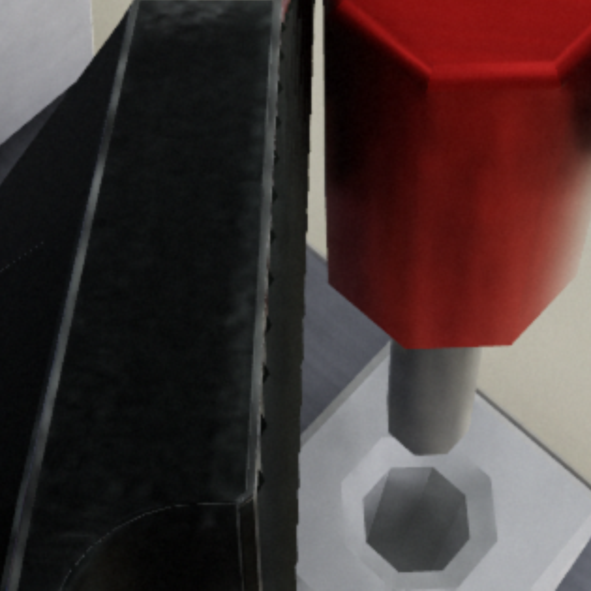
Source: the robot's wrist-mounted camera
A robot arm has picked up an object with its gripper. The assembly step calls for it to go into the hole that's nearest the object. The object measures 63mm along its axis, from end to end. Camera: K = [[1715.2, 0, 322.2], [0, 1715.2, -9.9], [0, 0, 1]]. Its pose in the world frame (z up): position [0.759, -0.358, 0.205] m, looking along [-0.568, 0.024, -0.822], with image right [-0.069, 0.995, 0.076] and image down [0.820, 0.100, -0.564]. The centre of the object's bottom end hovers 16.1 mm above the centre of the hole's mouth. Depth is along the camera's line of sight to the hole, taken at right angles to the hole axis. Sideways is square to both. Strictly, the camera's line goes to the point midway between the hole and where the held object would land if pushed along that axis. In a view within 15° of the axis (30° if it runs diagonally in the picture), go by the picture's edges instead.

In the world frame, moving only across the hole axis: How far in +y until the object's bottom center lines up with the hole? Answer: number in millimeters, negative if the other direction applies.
1

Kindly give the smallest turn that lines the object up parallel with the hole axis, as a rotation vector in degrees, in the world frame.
[-5, 1, 0]

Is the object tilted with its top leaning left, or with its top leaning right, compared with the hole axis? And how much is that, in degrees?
left, 5 deg

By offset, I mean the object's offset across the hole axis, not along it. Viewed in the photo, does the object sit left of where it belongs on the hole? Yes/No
Yes

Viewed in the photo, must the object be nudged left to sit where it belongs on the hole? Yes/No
No

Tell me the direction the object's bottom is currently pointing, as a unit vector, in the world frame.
[0.02, 0.08, -1.00]

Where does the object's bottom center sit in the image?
[424, 440]

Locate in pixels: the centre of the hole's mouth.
[418, 511]

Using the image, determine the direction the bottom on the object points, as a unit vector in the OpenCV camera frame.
[0.01, 0.59, 0.81]

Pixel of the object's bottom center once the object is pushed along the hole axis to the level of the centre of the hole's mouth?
[401, 506]

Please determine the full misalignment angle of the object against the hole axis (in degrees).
5 deg
